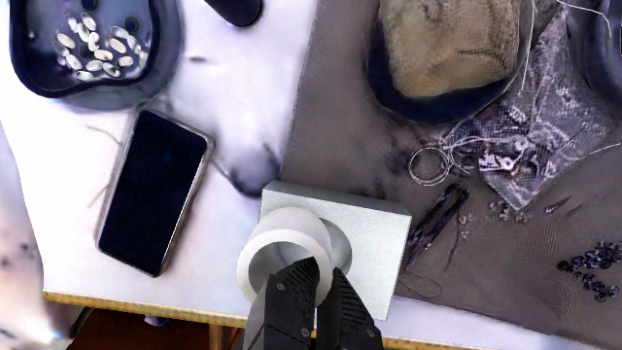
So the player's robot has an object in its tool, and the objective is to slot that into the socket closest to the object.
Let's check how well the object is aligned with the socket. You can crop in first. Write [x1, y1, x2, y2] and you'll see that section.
[210, 140, 410, 340]
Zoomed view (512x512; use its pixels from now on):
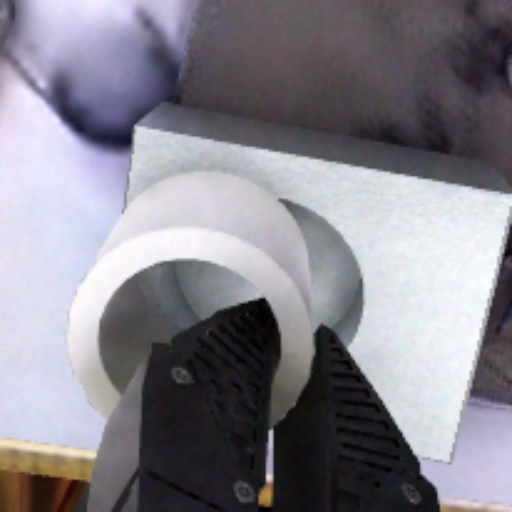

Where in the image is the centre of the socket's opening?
[260, 294]

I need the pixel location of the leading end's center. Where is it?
[208, 266]

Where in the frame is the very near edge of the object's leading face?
[235, 174]

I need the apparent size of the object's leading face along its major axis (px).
201 px

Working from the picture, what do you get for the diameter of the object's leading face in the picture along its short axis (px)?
185 px

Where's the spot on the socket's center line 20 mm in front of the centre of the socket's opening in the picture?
[254, 324]

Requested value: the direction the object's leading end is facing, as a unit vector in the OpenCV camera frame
[0.04, -0.20, 0.98]

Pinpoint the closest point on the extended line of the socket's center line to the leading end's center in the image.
[258, 304]

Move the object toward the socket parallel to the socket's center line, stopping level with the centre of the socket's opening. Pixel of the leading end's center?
[211, 257]

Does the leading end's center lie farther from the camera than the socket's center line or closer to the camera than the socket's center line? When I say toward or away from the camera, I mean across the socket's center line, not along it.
closer

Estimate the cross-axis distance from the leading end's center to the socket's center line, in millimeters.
20 mm

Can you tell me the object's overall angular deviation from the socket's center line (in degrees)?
4 degrees
